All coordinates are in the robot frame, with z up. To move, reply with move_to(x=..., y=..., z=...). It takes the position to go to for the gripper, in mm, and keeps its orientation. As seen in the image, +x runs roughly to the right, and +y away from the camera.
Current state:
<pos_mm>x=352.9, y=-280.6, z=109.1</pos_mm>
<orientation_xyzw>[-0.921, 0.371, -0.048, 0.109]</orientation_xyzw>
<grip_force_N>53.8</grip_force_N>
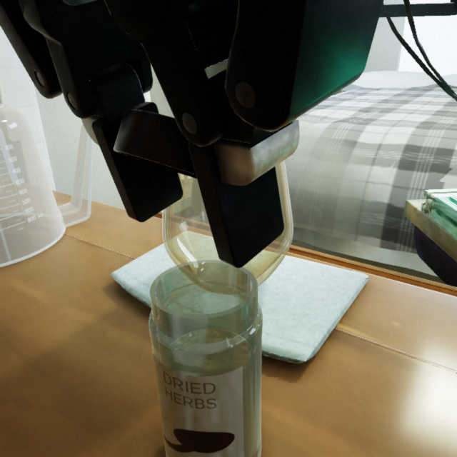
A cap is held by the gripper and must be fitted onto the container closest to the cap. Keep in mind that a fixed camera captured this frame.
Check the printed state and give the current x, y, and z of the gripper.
x=352.9, y=-280.6, z=109.1
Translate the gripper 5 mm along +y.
move_to(x=352.9, y=-275.6, z=109.1)
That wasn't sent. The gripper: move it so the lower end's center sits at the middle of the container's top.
move_to(x=356.2, y=-277.0, z=66.5)
